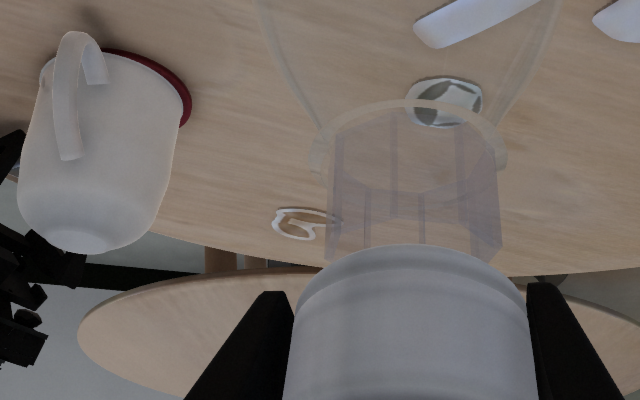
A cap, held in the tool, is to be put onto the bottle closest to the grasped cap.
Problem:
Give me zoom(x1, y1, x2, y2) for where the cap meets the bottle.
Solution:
zoom(210, 70, 540, 400)
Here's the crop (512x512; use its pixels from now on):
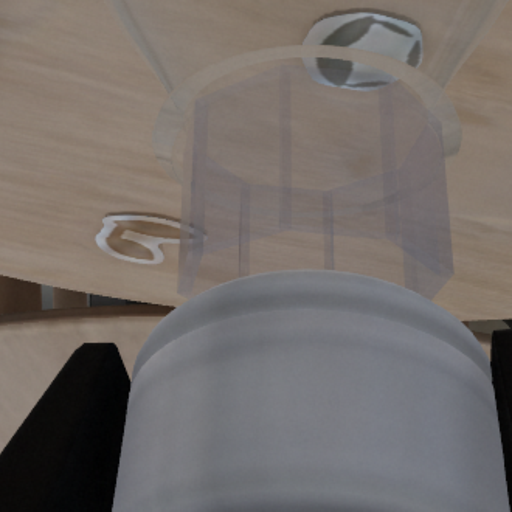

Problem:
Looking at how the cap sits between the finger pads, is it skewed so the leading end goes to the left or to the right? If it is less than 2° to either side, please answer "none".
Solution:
none

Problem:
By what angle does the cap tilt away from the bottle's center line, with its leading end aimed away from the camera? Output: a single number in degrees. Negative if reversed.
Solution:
+16

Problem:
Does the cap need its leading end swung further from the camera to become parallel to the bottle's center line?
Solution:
No

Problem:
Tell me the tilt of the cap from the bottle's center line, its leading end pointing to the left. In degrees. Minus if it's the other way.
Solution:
-1

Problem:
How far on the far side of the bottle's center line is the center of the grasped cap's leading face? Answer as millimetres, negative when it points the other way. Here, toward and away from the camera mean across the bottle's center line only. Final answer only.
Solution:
-1.8

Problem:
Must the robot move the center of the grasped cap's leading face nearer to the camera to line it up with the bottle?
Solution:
No
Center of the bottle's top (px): [310, 284]
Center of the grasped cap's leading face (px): [310, 367]
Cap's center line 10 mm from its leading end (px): [309, 465]
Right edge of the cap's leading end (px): [484, 370]
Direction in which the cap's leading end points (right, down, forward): [0.09, -0.73, 0.68]
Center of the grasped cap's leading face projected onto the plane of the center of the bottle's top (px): [308, 276]
